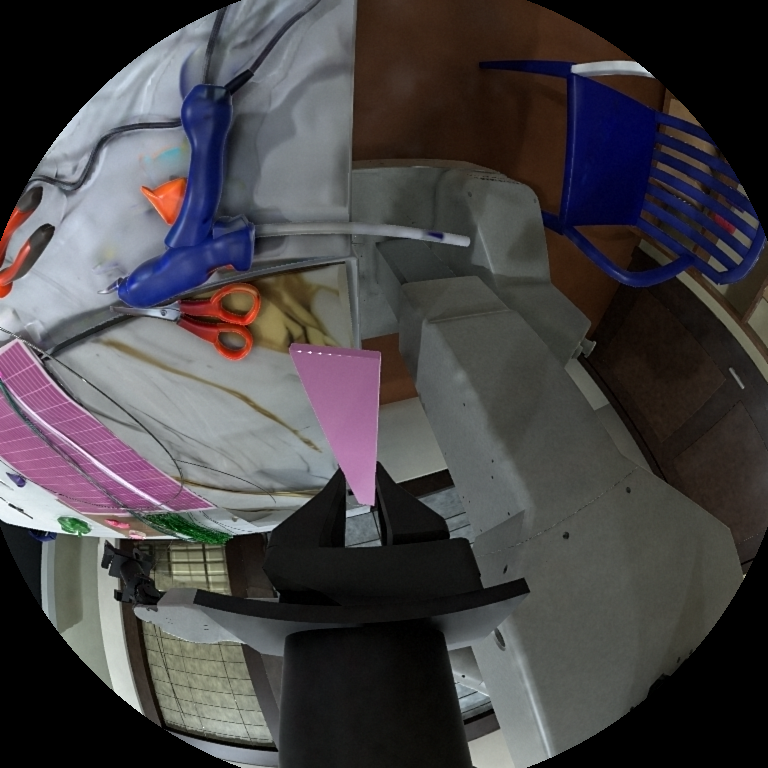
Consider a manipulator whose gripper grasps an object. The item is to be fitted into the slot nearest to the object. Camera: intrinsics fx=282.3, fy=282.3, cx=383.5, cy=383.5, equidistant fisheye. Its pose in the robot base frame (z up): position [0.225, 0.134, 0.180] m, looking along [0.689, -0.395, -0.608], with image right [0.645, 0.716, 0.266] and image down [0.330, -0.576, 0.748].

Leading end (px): (366,503)
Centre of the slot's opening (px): (357,490)
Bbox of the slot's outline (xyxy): [347, 486, 367, 495]
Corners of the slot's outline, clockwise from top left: (347,489), (365,486), (367,491), (348,495)
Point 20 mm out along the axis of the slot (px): (356,490)
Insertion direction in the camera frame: [-0.07, 0.42, 0.90]
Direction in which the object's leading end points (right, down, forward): [-0.04, 0.49, 0.87]
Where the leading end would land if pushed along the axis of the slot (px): (366,504)
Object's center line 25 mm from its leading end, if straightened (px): (366,503)
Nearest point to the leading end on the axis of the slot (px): (356,489)
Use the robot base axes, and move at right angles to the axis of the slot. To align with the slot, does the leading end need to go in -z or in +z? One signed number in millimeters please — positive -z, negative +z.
20
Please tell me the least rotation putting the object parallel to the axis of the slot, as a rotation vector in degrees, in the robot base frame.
[3, 4, -1]
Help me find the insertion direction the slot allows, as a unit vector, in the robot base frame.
[0.72, -0.65, -0.25]
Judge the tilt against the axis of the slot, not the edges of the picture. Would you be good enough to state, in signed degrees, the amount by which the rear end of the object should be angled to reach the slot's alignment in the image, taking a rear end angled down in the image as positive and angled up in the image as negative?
+4.5°
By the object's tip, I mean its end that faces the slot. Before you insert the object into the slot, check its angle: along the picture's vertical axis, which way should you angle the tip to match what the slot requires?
Up
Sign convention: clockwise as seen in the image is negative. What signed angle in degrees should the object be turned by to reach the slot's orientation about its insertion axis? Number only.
21.4
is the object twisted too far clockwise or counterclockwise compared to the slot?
clockwise
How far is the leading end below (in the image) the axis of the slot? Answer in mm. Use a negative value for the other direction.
18
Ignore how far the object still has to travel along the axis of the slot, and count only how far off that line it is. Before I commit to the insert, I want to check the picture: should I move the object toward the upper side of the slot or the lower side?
Move it toward the upper side in the picture.
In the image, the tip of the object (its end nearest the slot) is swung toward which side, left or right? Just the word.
right
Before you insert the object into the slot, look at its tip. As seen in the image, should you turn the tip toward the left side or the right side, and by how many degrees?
The left side, 1.7 degrees
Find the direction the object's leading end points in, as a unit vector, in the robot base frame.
[0.74, -0.65, -0.17]
